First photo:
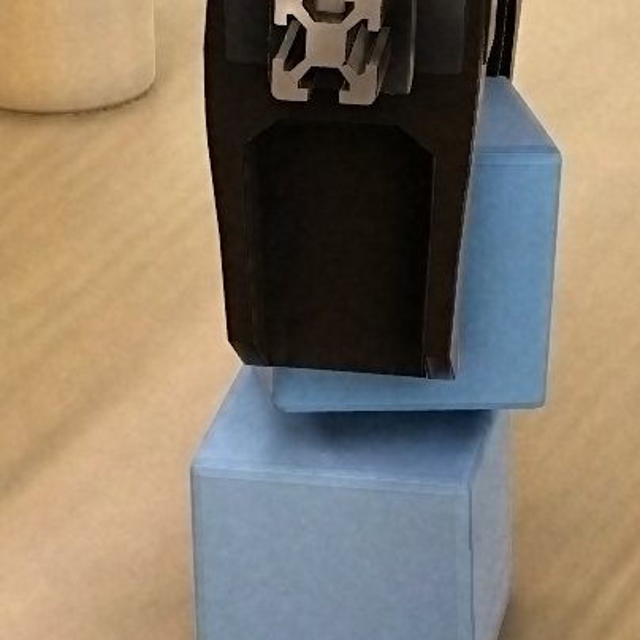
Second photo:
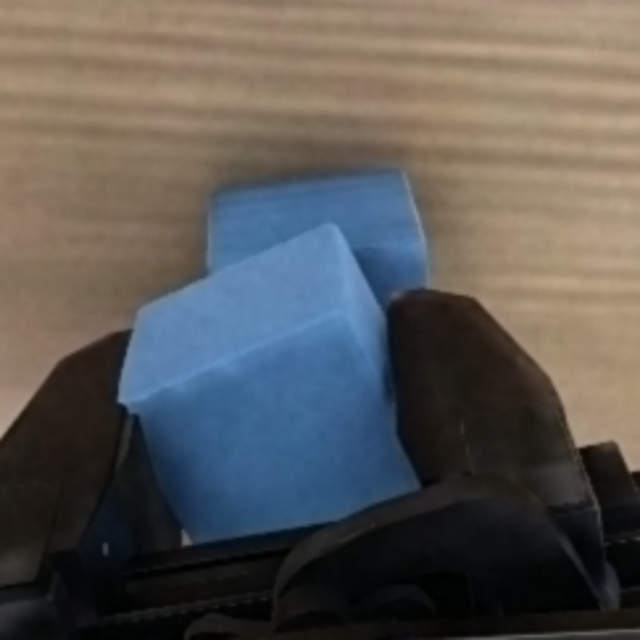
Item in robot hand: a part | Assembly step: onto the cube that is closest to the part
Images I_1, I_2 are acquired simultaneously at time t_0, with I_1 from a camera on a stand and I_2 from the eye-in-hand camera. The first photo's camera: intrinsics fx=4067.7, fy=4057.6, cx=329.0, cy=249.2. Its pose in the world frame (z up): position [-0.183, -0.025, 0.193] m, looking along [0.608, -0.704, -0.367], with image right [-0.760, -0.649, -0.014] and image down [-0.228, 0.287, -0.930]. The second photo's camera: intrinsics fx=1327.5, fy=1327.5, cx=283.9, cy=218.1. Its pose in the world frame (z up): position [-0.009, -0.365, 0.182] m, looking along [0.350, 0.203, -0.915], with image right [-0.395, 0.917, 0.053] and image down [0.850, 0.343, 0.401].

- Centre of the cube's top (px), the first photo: (353, 411)
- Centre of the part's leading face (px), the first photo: (385, 360)
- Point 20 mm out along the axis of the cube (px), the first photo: (350, 231)
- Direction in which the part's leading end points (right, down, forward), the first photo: [-0.05, 0.95, 0.32]
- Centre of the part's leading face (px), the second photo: (281, 352)
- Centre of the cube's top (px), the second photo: (326, 349)
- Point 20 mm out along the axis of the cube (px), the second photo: (339, 429)
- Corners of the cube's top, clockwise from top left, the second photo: (205, 266), (427, 241), (439, 427), (231, 451)
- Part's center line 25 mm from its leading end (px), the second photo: (277, 449)
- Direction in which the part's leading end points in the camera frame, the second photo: [0.01, -0.36, 0.93]
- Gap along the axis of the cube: 3.4 mm
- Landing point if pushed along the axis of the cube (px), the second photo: (280, 339)
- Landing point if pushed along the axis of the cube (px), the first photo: (386, 390)

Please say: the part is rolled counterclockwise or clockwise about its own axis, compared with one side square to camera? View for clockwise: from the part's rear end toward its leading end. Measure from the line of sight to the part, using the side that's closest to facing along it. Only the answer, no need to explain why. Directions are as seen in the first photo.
Counterclockwise

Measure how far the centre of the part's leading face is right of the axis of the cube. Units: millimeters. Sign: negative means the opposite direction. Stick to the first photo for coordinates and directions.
+3.4

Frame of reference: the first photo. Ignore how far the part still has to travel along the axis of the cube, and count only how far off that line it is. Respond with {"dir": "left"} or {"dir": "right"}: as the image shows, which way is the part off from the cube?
{"dir": "right"}

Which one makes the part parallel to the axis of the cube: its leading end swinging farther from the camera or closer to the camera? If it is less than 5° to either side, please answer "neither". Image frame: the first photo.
neither

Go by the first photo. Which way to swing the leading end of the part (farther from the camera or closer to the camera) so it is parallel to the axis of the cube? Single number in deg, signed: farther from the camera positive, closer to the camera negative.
+3

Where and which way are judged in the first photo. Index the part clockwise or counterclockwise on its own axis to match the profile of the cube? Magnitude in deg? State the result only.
Clockwise, 21°

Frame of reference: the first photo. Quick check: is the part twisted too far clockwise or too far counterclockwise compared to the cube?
counterclockwise

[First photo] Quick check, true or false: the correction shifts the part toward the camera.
True

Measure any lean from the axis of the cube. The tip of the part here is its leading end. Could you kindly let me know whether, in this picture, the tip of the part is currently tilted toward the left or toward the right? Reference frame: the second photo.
The tip is tilted toward the right.

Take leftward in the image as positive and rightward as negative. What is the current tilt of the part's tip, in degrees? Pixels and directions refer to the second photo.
-4°
